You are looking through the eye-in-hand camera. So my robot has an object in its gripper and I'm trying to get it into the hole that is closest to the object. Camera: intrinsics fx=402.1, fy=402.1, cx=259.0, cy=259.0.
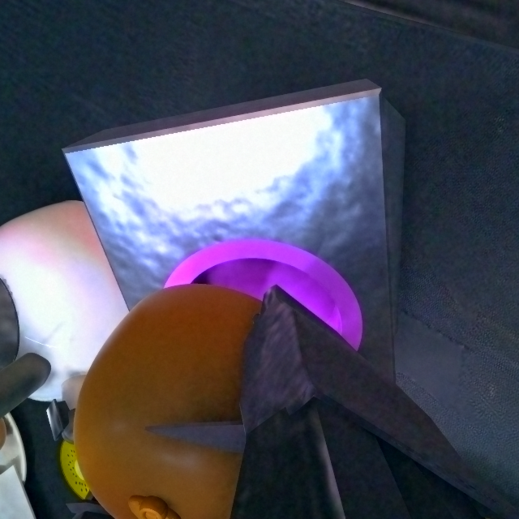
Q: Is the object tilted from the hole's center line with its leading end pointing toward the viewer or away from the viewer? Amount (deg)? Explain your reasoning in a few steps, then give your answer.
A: Leading end at (219, 370)
30 mm back along its center line: (161, 498)
If it were straight, that would be at (184, 507)
The difference has a component of 2.4 px toward the viewer
At about 3.61 px/mm, that's 2.4 / 3.61 = 0.7 mm
Its rear end leans asin(0.7 / 30) = 1° that way, so its leading end points away from the viewer
So: 1 degree away
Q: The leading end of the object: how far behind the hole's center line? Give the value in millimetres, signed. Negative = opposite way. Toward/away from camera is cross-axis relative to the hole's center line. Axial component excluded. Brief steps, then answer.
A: Leading end at (219, 370), hole at (258, 328)
Gap along the axis ≈ 31.5 mm
Pushed straight in, it lands at (239, 291)
Its miss has a component of 31.6 px toward the viewer
Scale that way ≈ 2.73 px/mm
Offset = 31.6 / 2.73 = 11.6 mm
So: -11.6
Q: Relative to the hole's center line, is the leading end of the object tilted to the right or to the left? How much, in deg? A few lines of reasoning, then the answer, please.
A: Leading end at (219, 370)
30 mm back along its center line: (161, 498)
If it were straight, that would be at (184, 507)
The difference has a component of 24.8 px to the left
At about 6.4 px/mm, that's 24.8 / 6.4 = 3.9 mm
Its rear end leans asin(3.9 / 30) = 7° that way, so its leading end points to the right
So: 7 degrees right
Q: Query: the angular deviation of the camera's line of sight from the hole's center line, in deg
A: 39
